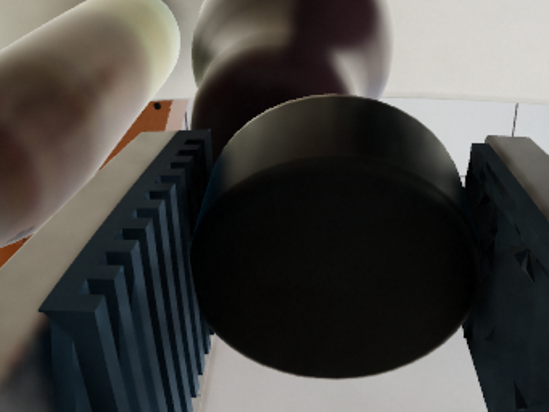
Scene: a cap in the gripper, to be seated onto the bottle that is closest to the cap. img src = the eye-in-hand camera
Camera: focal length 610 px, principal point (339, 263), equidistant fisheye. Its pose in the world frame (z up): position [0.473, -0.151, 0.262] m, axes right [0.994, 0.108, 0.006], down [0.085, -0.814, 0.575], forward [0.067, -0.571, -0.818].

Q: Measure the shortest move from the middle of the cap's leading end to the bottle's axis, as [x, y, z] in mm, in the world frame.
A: [-9.8, -0.7, 0.0]

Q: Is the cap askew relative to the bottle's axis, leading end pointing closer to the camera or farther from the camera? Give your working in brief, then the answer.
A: Leading end at (335, 207)
10 mm back along its center line: (334, 261)
If it were straight, that would be at (334, 253)
The difference has a component of 8.0 px farther from the camera
At about 7.51 px/mm, that's 8.0 / 7.51 = 1.1 mm
Its tail end leans asin(1.1 / 10) = 6° that way, so its leading end points closer to the camera
Final answer: Closer

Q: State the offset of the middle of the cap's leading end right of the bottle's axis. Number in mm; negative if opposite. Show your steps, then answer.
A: Leading end at (335, 207), bottle at (268, 146)
Gap along the axis ≈ 17.9 mm
Pushed straight on, it lands at (335, 148)
Its miss has a component of 66.0 px right
Scale that way ≈ 6.71 px/mm
Offset = 66.0 / 6.71 = 9.8 mm
Final answer: +9.8

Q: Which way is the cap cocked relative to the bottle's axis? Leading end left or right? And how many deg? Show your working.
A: Leading end at (335, 207)
10 mm back along its center line: (334, 261)
If it were straight, that would be at (334, 253)
The difference has a component of 1.1 px right
At about 9.05 px/mm, that's 1.1 / 9.05 = 0.1 mm
Its tail end leans asin(0.1 / 10) = 1° that way, so its leading end points left
Final answer: 1 degree left

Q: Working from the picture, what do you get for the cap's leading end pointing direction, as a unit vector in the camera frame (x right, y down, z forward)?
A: [0.00, -0.66, 0.75]
